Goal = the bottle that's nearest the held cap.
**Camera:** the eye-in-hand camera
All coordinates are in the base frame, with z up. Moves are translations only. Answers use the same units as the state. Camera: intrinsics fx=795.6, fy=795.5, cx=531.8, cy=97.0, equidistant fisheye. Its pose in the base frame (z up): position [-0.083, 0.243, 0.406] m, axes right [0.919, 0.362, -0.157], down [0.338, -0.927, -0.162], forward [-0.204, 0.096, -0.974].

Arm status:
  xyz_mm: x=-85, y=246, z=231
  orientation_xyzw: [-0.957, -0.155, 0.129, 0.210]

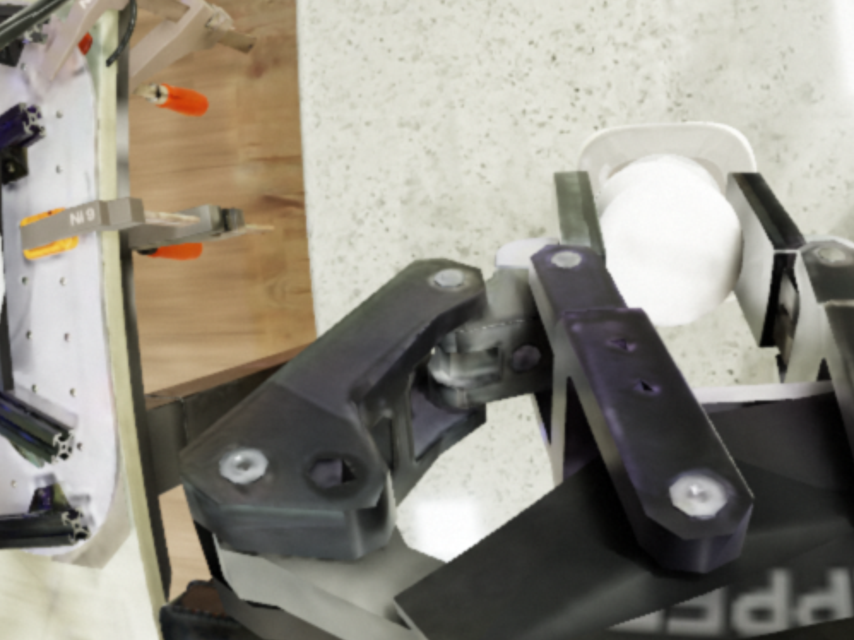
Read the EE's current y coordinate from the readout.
246 mm

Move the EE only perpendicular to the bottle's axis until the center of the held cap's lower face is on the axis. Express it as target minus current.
x=1, y=6, z=0

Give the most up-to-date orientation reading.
[-0.957, -0.155, 0.129, 0.210]
